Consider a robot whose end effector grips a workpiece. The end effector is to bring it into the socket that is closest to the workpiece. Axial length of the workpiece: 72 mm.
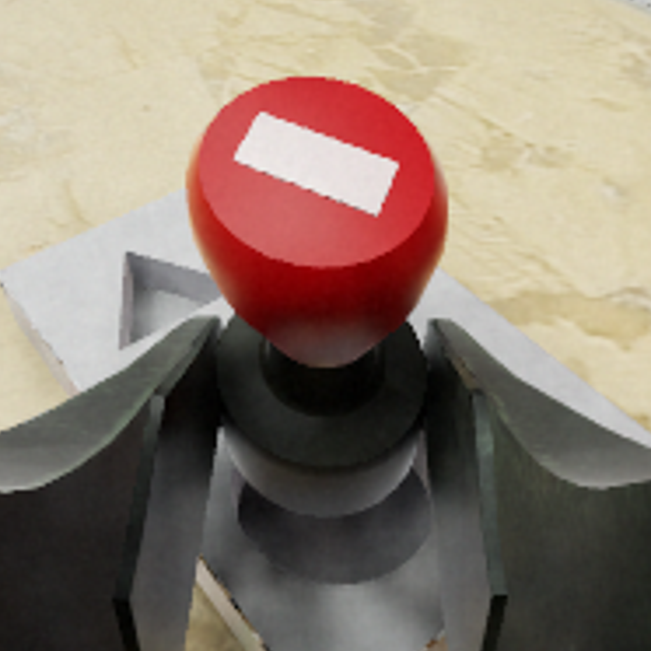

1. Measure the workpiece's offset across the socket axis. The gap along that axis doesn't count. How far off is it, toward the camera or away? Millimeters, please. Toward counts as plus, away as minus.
-9.8 mm
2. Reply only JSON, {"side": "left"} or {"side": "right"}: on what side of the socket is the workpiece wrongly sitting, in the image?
{"side": "left"}
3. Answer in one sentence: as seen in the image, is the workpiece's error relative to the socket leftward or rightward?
Its error is leftward.
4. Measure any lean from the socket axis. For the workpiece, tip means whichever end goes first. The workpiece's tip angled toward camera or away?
away
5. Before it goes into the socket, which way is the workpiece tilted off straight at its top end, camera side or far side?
Camera side
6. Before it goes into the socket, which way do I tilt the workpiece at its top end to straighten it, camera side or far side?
Far side
